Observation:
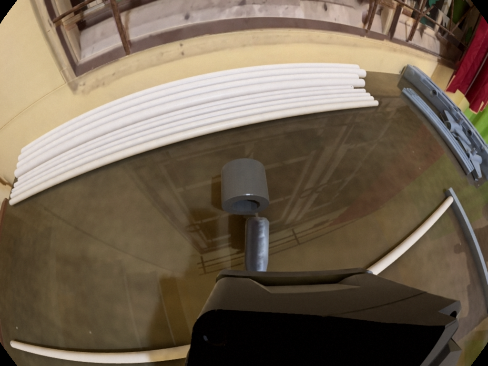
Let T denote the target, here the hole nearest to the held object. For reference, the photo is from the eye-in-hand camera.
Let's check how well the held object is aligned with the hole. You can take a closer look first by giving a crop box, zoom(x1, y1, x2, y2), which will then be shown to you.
zoom(190, 170, 310, 290)
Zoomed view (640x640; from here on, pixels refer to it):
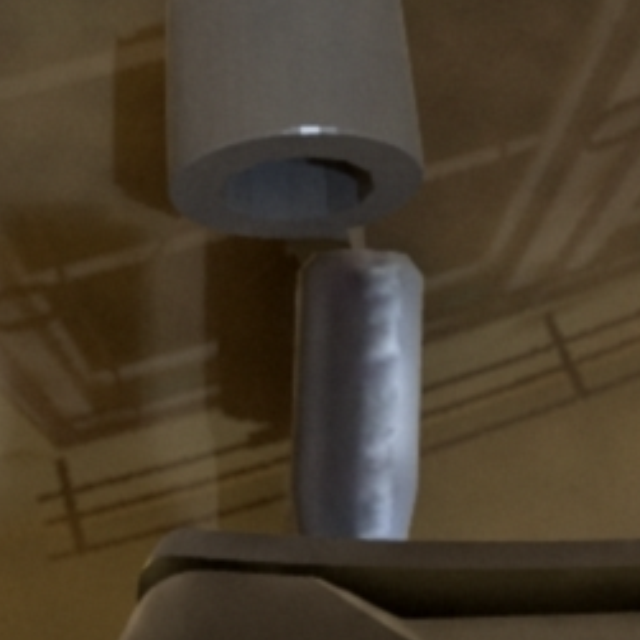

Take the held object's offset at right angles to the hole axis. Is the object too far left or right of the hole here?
right

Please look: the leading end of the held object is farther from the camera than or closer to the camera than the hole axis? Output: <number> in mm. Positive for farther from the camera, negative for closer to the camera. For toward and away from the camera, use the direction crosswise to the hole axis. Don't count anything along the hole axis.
4.0

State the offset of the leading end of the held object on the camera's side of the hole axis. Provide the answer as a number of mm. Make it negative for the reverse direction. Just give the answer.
-4.0

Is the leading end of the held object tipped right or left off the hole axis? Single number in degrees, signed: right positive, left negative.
6

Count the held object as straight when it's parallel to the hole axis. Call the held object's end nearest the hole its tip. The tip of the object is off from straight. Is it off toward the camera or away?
toward

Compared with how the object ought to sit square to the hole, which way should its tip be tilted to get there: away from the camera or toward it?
Away from the camera

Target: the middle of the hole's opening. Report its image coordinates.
(297, 190)

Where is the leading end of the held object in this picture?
(360, 255)

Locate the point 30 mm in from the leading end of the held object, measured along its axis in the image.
(355, 475)

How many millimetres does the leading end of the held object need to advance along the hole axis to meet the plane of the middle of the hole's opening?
8.7 mm

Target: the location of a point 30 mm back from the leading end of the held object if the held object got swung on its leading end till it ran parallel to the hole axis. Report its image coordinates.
(381, 473)

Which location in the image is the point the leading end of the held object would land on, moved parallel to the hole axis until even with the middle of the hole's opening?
(354, 197)
